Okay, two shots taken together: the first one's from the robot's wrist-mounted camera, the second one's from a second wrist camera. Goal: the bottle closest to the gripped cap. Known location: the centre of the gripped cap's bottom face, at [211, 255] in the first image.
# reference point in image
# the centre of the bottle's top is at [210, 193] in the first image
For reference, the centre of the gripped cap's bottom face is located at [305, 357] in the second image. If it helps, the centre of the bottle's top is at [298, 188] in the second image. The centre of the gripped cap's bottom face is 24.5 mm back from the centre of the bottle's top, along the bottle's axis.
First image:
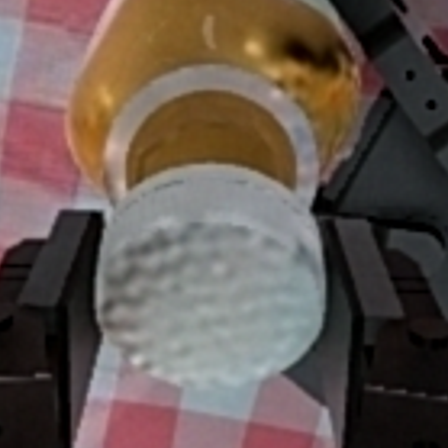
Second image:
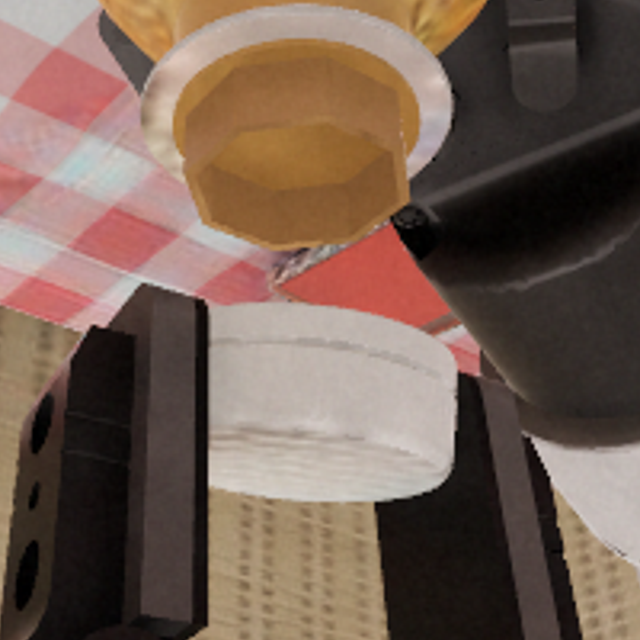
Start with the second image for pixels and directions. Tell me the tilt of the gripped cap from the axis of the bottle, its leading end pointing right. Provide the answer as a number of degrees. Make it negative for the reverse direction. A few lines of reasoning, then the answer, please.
Leading end at [305, 357]
10 mm back along its center line: [298, 440]
If it were straight, that would be at [308, 435]
The difference has a component of 9.8 px left
At about 8.71 px/mm, that's 9.8 / 8.71 = 1.1 mm
Its rear end leans asin(1.1 / 10) = 6° that way, so its leading end points right
Final answer: 6

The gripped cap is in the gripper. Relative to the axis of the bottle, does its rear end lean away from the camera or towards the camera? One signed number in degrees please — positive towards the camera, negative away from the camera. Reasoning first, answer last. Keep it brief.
If it were straight, the gripped cap would be seen about 61° from end-on
It's seen about 71° from end-on
Its rear end leans 71 - 61 = 10° away from the camera, so its leading end points towards the camera
Final answer: -10

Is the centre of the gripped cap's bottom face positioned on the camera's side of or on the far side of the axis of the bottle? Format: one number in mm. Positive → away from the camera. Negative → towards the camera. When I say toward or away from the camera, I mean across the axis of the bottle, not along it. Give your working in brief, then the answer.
The second image: leading end at [305, 357], bottle at [298, 188]
The first image: leading end at [211, 255], bottle at [210, 193]
Let g be the gap along the axis, d the offset away from the second image's camera, and s the offset to the right in the second image
s ≈ 0.1 mm
In the second image it looks 20.0 mm out along the axis: 0.81 g + 0.59 d = 20.0
In the first image it looks 0.2 mm across the axis (right is positive): 0.51 d + 0.86 s = 0.2
Solving: g = 24.5 mm, d = 0.2 mm
Final answer: 0.2

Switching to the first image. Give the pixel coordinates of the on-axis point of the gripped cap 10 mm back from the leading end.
[209, 295]

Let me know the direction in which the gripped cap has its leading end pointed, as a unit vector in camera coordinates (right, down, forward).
[0.04, -0.55, 0.84]

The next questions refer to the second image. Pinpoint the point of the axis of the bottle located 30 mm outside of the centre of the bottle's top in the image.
[306, 397]

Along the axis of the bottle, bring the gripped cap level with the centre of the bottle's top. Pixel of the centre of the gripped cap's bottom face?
[299, 190]

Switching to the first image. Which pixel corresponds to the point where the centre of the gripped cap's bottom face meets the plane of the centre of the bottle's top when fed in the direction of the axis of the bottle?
[211, 194]
